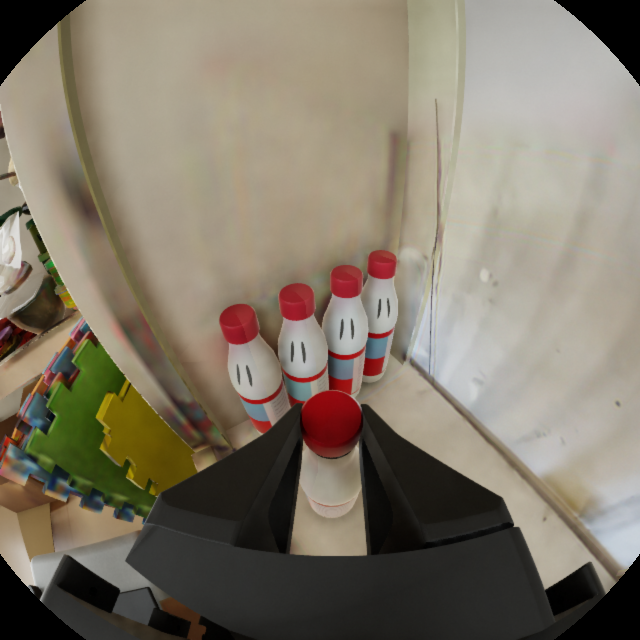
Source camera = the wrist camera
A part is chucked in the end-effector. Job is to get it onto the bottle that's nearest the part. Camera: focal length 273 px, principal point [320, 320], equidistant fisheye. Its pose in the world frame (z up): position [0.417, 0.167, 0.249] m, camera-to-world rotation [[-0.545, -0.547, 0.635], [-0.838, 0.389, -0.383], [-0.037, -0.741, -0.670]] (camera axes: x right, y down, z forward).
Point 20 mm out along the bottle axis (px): [332, 414]
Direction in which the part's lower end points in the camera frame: [0.03, 0.68, 0.73]
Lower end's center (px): [331, 429]
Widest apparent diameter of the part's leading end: 60 px
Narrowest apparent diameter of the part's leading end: 55 px

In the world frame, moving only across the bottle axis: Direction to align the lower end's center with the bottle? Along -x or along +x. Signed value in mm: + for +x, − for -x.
-1.9

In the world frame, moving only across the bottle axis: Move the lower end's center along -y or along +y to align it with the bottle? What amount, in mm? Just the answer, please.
+y, 0.9 mm

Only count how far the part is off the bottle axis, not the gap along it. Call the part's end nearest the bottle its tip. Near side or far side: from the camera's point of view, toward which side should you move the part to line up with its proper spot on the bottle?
Near side

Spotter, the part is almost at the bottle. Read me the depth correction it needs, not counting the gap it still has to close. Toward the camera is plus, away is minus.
+2.1 mm
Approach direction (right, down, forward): [0.04, 0.74, 0.67]
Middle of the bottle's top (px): [332, 436]

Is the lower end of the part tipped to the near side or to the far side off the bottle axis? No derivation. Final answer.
Far side

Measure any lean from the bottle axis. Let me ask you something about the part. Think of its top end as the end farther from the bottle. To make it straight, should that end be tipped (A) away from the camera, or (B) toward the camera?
A

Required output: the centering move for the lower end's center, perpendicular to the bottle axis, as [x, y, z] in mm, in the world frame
[-1.9, 0.9, 0.0]

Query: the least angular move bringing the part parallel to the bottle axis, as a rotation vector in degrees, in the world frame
[2, 5, 0]
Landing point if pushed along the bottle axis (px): [331, 431]
